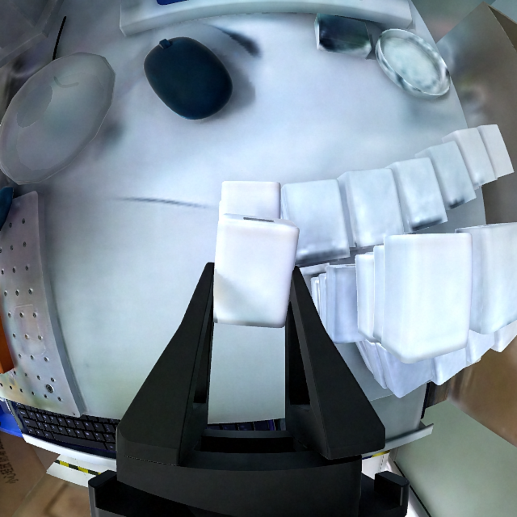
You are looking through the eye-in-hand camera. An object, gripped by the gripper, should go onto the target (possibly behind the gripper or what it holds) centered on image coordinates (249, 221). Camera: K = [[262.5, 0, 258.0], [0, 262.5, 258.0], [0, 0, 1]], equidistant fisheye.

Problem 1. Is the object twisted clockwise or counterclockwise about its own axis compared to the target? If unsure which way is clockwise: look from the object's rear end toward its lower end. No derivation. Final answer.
Clockwise
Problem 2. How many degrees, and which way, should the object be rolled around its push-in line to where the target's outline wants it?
6.5° counterclockwise.
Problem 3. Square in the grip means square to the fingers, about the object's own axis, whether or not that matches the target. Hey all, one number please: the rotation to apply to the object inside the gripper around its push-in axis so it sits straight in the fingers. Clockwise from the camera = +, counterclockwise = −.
-3.0°
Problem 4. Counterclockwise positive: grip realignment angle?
+3.0°
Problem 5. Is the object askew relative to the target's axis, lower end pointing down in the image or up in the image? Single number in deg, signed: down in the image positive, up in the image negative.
-15.5
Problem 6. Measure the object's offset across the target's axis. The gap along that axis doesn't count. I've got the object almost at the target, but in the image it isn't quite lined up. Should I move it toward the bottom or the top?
top
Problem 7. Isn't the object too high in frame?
No
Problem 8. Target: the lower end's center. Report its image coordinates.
[252, 261]
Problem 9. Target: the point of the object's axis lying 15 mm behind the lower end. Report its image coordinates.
[253, 272]
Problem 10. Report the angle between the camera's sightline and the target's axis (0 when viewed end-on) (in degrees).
5.1
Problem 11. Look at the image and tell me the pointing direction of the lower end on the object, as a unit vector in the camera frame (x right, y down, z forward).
[-0.04, -0.32, 0.95]
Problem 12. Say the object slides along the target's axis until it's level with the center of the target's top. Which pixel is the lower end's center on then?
[252, 260]
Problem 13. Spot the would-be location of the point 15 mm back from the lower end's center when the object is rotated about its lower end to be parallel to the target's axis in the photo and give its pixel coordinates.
[252, 263]
